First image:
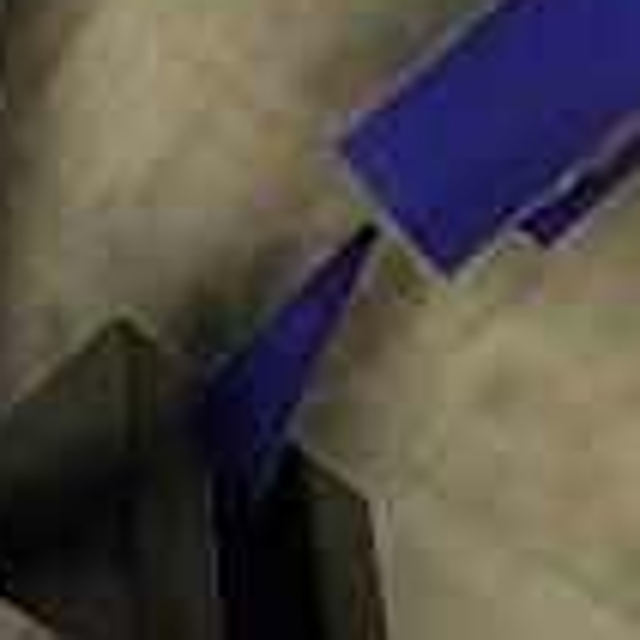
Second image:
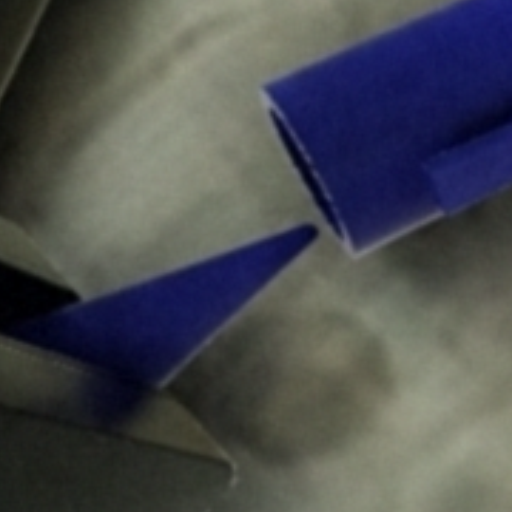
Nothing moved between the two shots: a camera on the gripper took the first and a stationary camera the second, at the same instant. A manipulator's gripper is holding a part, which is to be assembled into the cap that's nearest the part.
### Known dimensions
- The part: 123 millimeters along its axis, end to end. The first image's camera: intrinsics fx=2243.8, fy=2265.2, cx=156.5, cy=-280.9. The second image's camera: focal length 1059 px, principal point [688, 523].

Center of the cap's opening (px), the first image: [388, 213]
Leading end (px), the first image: [375, 223]
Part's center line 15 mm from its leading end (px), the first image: [242, 411]
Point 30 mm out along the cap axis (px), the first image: [39, 523]
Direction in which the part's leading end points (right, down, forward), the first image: [0.60, -0.79, 0.13]
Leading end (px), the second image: [315, 228]
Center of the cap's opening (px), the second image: [307, 175]
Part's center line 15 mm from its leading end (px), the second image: [118, 348]
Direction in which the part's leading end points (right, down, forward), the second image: [0.69, -0.61, 0.38]
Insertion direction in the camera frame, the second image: [0.83, -0.51, 0.24]
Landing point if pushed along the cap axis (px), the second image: [330, 221]
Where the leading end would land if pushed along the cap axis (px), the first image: [387, 212]
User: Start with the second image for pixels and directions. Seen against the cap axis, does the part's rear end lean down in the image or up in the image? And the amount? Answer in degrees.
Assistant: Down, 5°
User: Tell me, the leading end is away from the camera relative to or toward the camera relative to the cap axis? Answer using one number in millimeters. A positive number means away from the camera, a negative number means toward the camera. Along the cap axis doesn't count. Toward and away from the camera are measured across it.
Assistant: 1.7
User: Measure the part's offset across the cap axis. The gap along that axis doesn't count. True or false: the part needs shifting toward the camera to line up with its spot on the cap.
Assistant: True
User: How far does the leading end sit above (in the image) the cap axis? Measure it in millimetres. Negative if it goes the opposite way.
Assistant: -3.2
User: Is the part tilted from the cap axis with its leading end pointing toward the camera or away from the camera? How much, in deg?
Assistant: Away, 12°
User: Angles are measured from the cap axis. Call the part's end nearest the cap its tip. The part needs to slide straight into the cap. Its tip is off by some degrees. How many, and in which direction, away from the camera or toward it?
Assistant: 12 degrees, away from the camera.
